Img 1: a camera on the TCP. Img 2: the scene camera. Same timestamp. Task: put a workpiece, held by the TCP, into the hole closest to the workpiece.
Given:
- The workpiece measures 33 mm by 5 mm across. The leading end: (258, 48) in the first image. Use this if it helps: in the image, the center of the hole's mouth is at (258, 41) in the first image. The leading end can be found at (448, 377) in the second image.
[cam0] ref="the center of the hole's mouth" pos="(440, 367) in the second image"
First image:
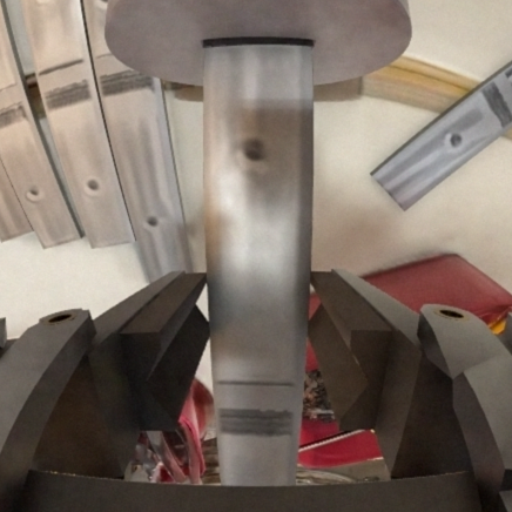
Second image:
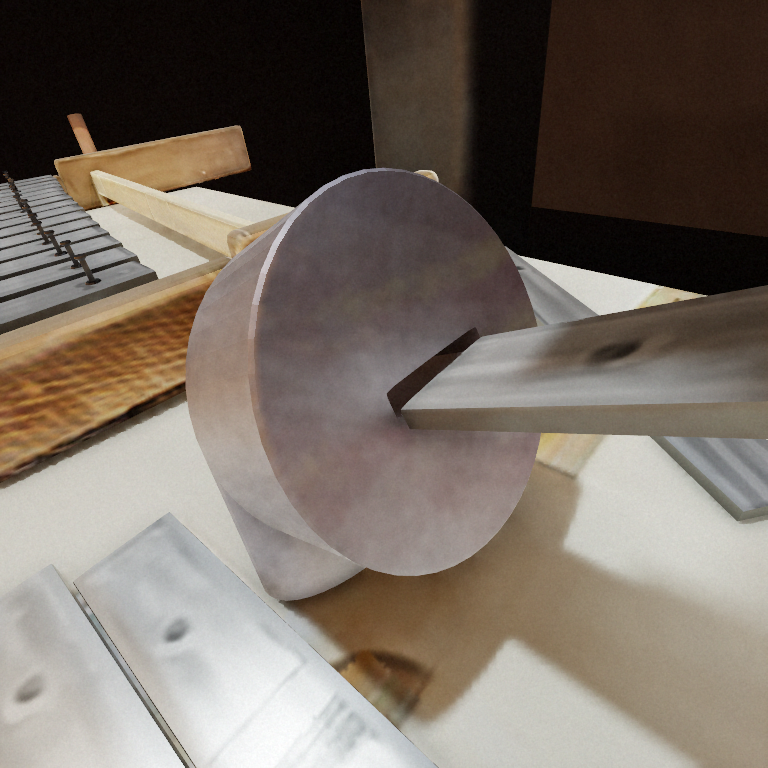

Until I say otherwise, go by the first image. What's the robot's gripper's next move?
Roll the workpiece 3° clockwise, as seen from its tail end. Shift the workpiece 2.7 mm toward the camera. Then push it straight in.
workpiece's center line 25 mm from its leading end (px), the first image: (258, 114)
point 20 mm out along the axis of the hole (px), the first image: (259, 93)
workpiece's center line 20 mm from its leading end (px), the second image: (525, 370)
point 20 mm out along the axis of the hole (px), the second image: (515, 357)
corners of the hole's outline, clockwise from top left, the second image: (384, 392), (475, 324), (484, 348), (397, 419)
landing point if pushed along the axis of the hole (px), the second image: (444, 378)
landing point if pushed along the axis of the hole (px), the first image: (258, 45)
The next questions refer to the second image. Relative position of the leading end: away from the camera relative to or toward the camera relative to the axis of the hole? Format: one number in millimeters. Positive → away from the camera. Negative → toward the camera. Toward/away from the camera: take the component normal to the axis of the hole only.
1.0
